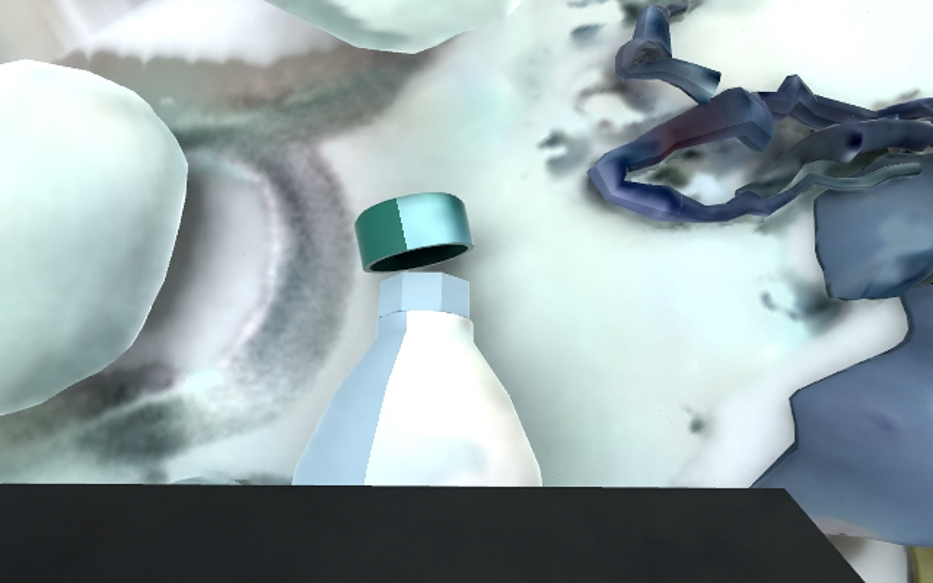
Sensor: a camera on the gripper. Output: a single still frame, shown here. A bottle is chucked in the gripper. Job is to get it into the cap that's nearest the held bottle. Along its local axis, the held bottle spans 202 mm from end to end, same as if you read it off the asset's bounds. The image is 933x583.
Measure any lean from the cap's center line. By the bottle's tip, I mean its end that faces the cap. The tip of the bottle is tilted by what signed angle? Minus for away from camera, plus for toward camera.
-13°
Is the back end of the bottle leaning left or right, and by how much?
Left, 14°
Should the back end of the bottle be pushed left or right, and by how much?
Right, 14°
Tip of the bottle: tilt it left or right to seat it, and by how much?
Left by 14°
